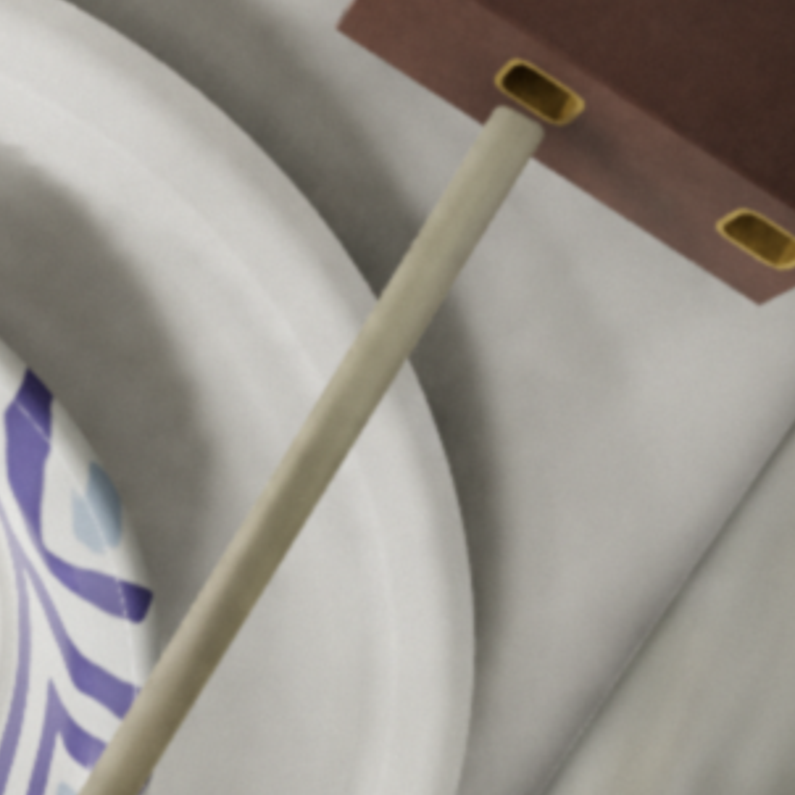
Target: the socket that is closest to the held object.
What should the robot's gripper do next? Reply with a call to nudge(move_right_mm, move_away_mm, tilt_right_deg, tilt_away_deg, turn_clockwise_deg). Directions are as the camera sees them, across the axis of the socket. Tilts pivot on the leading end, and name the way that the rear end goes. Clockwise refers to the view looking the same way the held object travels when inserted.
nudge(0.1, 0.2, 0, 0, 8)
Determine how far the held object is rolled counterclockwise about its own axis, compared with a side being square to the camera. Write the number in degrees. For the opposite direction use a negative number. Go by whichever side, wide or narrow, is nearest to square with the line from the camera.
+0.2
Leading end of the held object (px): (519, 123)
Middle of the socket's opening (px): (538, 92)
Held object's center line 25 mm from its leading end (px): (408, 304)
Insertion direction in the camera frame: [0.52, -0.84, 0.15]
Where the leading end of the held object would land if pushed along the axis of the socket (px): (538, 91)
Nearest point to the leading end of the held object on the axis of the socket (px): (519, 124)
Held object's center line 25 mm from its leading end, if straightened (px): (408, 305)
